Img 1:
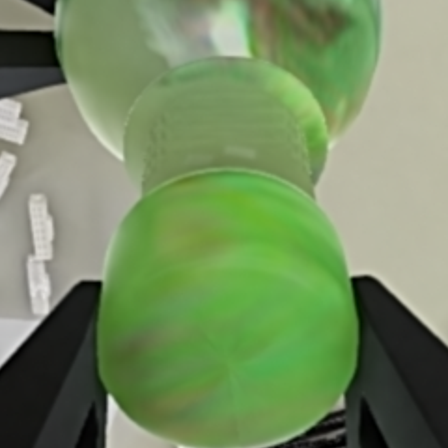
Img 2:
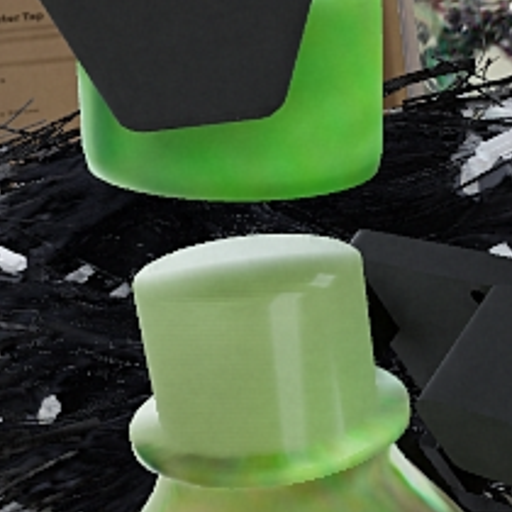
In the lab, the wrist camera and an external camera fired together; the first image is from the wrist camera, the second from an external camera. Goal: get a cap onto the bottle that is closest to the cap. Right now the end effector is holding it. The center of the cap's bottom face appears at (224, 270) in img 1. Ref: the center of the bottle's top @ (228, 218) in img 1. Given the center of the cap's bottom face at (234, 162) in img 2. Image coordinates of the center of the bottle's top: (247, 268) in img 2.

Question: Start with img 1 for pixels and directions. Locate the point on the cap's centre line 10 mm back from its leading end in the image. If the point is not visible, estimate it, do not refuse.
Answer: (226, 315)

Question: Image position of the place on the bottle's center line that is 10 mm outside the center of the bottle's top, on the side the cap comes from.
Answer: (229, 265)

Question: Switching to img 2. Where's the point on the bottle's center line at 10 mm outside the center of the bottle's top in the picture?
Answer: (233, 175)

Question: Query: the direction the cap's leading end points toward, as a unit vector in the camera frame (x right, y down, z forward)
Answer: [-0.03, 0.91, 0.41]

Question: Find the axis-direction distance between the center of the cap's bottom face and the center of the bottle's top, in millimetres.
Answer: 11

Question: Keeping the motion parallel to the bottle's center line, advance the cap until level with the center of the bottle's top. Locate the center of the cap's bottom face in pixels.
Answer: (249, 266)

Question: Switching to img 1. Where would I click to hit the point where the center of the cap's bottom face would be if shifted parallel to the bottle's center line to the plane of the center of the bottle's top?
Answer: (223, 217)

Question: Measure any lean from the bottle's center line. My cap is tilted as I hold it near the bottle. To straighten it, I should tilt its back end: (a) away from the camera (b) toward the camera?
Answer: a

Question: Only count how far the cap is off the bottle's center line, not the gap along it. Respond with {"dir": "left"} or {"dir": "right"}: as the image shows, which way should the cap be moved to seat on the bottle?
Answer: {"dir": "right"}

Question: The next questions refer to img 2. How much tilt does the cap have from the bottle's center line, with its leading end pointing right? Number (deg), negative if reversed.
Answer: -7
